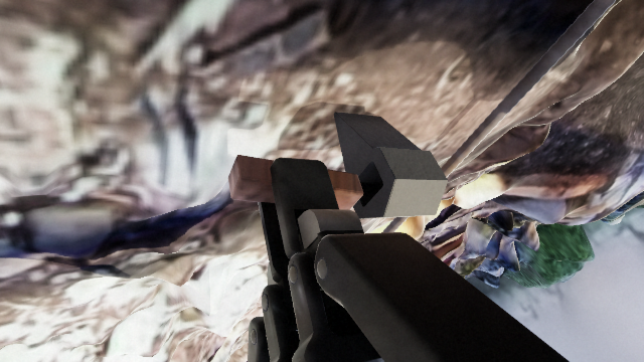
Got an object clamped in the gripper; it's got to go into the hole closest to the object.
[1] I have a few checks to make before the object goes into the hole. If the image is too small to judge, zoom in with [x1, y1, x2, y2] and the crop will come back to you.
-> [210, 40, 490, 320]
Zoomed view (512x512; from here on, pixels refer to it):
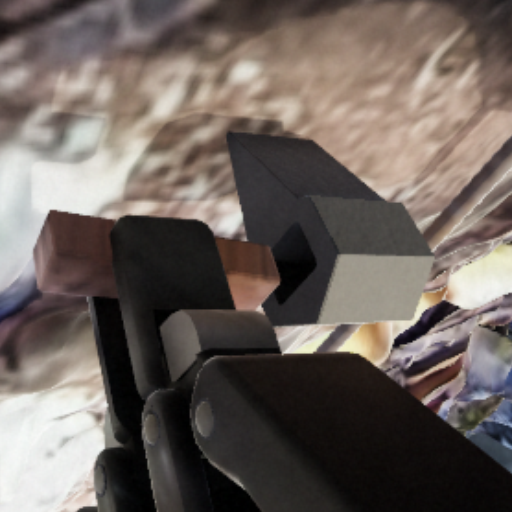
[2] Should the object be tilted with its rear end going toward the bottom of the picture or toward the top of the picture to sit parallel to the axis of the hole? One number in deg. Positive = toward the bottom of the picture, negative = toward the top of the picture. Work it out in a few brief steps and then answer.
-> Leading end at (263, 281)
50 mm back along its center line: (51, 256)
If it were straight, that would be at (56, 281)
The difference has a component of 25.4 px toward the top of the picture
At about 5.14 px/mm, that's 25.4 / 5.14 = 4.9 mm
Its rear end leans asin(4.9 / 50) = 6° that way, so its leading end points toward the bottom of the picture
Final answer: 6
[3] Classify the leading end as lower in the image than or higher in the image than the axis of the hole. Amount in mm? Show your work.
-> Leading end at (263, 281), hole at (288, 263)
Gap along the axis ≈ 18.1 mm
Pushed straight in, it lands at (322, 280)
Its miss has a component of 17.0 px toward the bottom of the picture
Scale that way ≈ 3.96 px/mm
Offset = 17.0 / 3.96 = 4.3 mm
Final answer: lower, 4.3 mm
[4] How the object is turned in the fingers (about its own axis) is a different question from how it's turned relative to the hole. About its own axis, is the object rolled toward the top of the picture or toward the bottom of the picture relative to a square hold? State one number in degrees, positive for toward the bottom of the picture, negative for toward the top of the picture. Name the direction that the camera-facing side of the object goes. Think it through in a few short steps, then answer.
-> Across its leading end, its midline runs from (258, 263) to (268, 299)
Square in the fingers, that would run from (258, 263) to (268, 299)
So it's rolled about 0°
Final answer: 0
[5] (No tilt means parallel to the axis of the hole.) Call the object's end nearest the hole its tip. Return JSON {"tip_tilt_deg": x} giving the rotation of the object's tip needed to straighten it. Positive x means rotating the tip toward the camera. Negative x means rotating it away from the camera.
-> {"tip_tilt_deg": -4}
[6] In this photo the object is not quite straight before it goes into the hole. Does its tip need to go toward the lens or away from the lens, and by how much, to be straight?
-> Away from the lens, 4°
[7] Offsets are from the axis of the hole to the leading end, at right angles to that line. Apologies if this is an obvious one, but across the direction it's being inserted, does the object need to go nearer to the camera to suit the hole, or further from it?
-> further
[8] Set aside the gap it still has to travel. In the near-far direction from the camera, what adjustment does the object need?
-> Move it farther from the camera.
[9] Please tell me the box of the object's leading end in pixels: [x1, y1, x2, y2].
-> [243, 245, 285, 315]
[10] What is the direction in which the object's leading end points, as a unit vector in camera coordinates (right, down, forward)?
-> [0.87, 0.11, 0.47]
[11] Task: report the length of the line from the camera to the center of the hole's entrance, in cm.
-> 18.4 cm
